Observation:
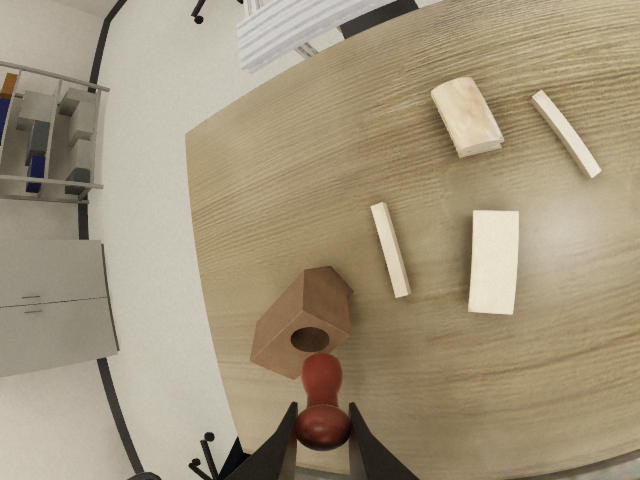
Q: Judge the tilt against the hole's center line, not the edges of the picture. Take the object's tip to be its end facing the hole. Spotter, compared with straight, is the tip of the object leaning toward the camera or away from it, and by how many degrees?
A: Away from the camera, 14°
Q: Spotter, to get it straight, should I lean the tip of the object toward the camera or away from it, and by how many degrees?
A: Toward the camera, 14°
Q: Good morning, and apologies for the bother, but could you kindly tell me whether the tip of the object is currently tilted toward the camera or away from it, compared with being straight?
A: Away
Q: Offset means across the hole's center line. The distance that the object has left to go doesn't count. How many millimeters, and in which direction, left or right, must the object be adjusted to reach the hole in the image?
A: 7 mm, left
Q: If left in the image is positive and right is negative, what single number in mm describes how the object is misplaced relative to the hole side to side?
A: -7 mm
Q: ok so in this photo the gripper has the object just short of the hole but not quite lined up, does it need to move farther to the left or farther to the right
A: farther to the left
